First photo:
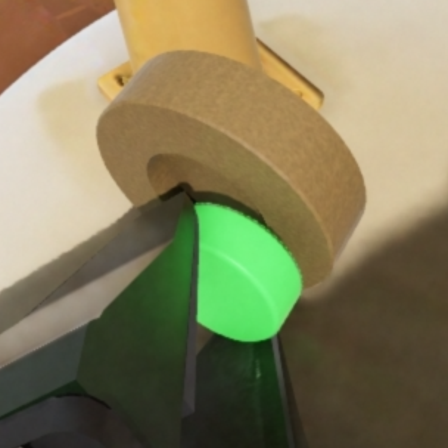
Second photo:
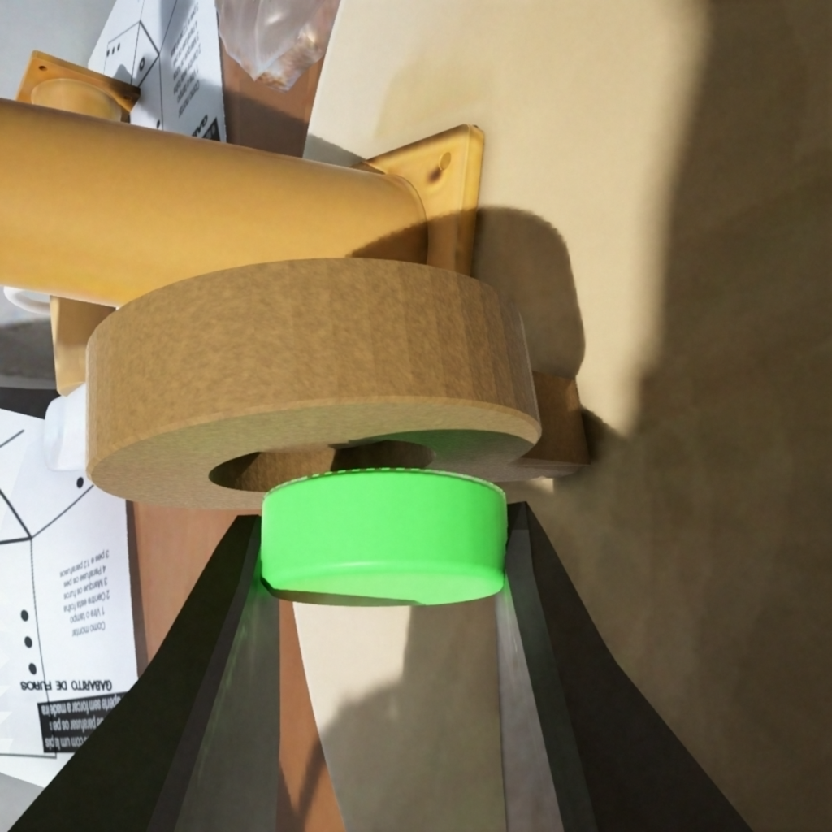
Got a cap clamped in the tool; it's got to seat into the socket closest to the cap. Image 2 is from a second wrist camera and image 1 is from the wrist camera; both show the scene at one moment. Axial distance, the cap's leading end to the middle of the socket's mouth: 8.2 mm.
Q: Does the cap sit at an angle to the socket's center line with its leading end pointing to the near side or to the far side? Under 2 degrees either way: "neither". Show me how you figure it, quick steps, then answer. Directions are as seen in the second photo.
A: If it were straight, the cap would be seen about 81° from end-on
It's seen about 75° from end-on
Its back end leans 81 - 75 = 6° to the near side, so its leading end points to the far side
Final answer: far side
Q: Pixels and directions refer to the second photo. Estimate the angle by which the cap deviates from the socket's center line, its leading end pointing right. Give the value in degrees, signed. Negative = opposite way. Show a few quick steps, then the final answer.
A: Leading end at [385, 504]
10 mm back along its center line: [386, 578]
If it were straight, that would be at [393, 578]
The difference has a component of 7.6 px left
At about 7.52 px/mm, that's 7.6 / 7.52 = 1.0 mm
Its back end leans asin(1.0 / 10) = 6° that way, so its leading end points right
Final answer: 6
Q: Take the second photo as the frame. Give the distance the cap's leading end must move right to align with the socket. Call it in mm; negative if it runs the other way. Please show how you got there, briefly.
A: Leading end at [385, 504], socket at [324, 469]
Gap along the axis ≈ 8.2 mm
Pushed straight in, it lands at [379, 447]
Its miss has a component of 56.1 px right
Scale that way ≈ 6.82 px/mm
Offset = 56.1 / 6.82 = 8.2 mm
Final answer: -8.2
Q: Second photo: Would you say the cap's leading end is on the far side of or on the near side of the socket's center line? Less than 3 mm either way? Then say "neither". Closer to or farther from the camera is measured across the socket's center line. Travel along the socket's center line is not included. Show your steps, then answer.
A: The second photo: leading end at [385, 504], socket at [324, 469]
The first photo: leading end at [236, 256], socket at [205, 203]
Let g be the gap along the axis, d the offset away from the second photo's camera, and s the offset to the right in the second photo
s ≈ 8.2 mm
In the second photo it looks 5.6 mm out along the axis: 0.98 g + 0.21 d - 0.01 s = 5.6
In the first photo it looks 12.9 mm across the axis (right is positive): -0.59 d + 0.81 s = 12.9
Solving: g = 8.1 mm, d = -10.6 mm
Final answer: near side
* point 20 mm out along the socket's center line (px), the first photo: [160, 267]
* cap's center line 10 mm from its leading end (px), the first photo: [215, 288]
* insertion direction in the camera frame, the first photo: [0.56, -0.69, 0.47]
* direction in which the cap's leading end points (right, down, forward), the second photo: [-0.02, -0.93, 0.37]
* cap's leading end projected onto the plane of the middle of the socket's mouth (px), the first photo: [253, 229]
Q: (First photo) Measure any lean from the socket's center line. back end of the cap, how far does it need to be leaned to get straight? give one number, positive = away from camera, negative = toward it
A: +8°
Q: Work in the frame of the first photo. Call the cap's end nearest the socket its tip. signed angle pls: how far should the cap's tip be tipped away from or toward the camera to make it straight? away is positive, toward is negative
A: -8°
